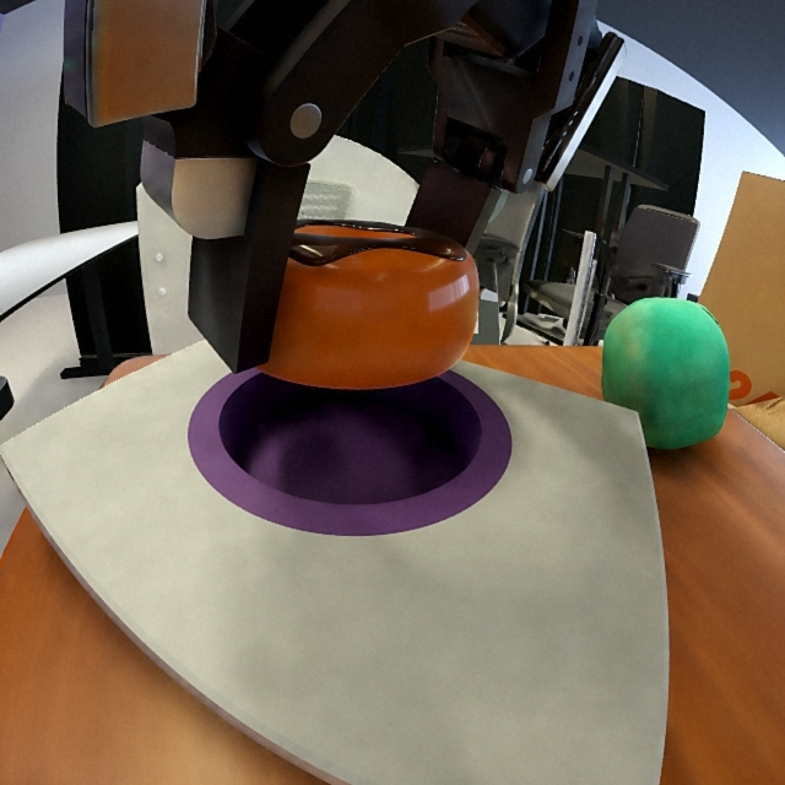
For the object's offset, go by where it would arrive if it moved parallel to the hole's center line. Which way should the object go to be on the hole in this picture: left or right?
right
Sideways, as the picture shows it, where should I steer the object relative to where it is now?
Further right
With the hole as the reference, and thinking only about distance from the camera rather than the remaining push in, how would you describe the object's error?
Further from the camera than the target
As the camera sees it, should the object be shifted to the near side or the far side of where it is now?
the near side
